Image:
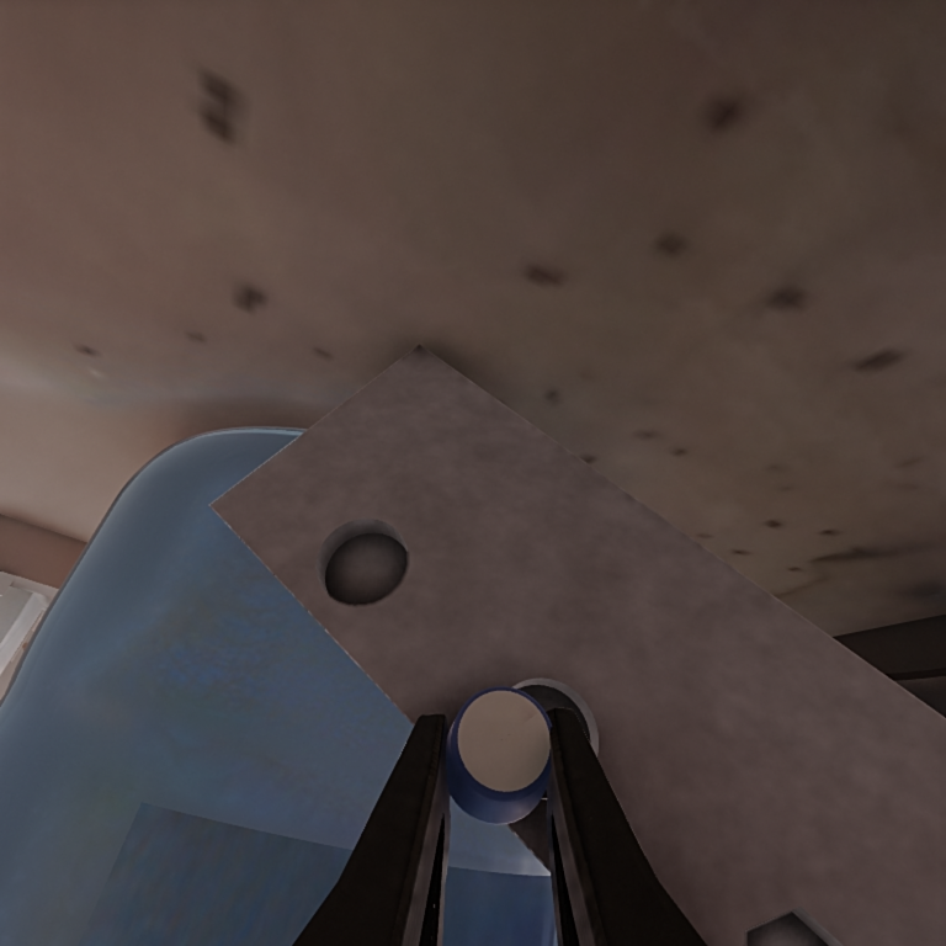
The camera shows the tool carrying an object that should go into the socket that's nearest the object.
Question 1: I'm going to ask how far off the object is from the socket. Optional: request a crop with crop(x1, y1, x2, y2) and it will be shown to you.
crop(330, 610, 650, 930)
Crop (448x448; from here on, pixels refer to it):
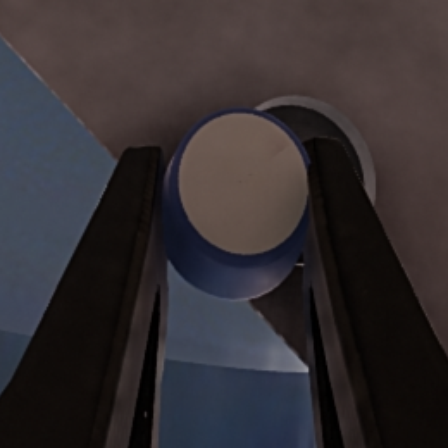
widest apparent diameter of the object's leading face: 168 px
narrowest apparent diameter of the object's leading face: 149 px
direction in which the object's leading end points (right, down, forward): [-0.05, 0.65, 0.76]
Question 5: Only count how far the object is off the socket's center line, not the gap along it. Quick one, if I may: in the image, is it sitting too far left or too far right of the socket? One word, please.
left
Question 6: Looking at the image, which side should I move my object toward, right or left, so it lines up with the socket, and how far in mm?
Right, 11.0 mm
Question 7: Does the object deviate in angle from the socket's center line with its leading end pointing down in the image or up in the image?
down
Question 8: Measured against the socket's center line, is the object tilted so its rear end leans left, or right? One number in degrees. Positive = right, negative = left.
4
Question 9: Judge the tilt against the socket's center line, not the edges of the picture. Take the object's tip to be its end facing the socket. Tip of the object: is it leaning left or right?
Left.
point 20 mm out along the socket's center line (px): [315, 163]
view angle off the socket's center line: 8°
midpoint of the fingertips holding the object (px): [232, 169]
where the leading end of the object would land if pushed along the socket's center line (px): [228, 215]
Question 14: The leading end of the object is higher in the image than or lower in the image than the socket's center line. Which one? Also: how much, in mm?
lower, 5.4 mm
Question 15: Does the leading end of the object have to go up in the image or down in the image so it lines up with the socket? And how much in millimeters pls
up, 5.4 mm
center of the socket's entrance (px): [299, 176]
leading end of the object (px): [231, 211]
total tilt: 11°
